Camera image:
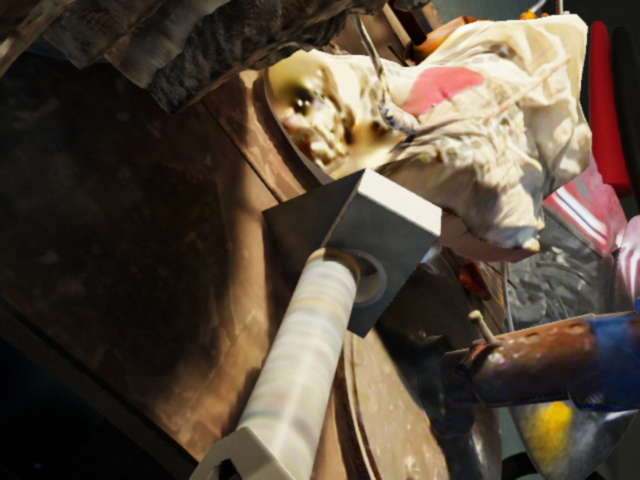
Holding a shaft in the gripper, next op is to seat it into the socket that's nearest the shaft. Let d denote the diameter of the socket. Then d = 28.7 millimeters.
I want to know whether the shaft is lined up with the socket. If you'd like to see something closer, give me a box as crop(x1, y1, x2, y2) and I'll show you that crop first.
crop(240, 210, 470, 440)
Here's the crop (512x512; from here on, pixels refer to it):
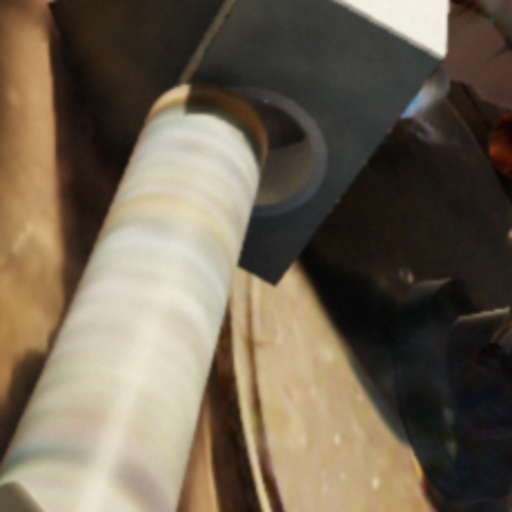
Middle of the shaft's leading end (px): [206, 135]
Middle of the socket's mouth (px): [249, 153]
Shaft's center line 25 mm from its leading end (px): [185, 198]
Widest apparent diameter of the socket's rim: 126 px
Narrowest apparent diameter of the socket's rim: 104 px
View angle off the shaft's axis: 34°
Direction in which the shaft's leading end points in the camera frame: [0.20, -0.48, 0.86]
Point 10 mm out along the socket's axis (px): [242, 177]
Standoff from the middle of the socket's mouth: 1.3 mm
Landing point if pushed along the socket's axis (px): [207, 132]
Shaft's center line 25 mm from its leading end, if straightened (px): [183, 198]
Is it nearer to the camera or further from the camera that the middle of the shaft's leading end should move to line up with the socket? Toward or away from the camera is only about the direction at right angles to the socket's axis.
Further
